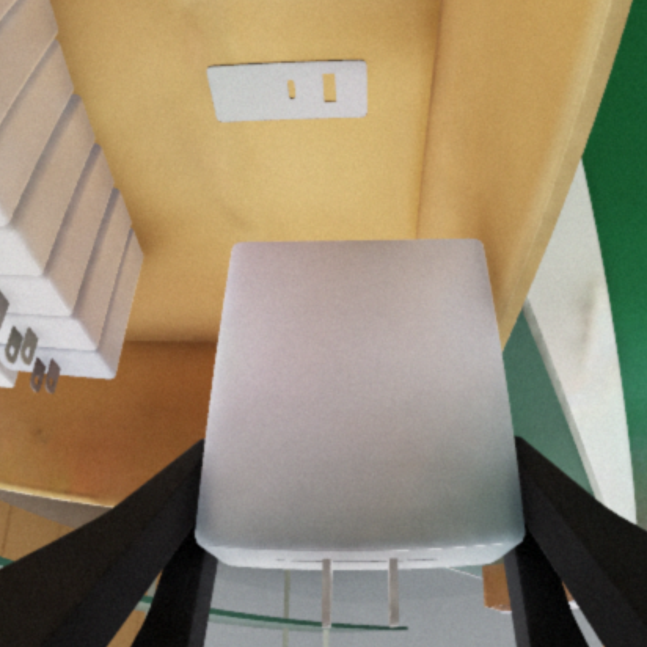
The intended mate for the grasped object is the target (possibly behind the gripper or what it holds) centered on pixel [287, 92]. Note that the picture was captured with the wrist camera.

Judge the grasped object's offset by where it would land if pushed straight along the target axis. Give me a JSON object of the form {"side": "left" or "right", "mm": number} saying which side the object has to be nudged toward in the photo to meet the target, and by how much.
{"side": "left", "mm": 20.7}

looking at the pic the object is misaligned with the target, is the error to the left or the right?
to the right

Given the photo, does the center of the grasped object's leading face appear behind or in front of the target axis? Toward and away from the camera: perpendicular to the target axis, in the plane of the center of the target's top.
In front

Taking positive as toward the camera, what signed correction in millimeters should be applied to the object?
-8.0 mm

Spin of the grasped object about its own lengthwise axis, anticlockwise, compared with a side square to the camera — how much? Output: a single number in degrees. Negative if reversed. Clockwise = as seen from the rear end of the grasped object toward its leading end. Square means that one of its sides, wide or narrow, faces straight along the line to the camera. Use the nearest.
0
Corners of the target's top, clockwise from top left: [204, 66], [367, 59], [367, 117], [216, 122]
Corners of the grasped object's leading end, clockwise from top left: [229, 240], [485, 237], [468, 305], [248, 307]
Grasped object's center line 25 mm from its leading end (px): [359, 376]
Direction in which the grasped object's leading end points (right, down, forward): [0.01, -0.76, 0.65]
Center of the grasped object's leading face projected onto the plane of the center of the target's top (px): [353, 74]
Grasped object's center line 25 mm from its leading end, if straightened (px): [359, 377]
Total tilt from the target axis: 0 degrees
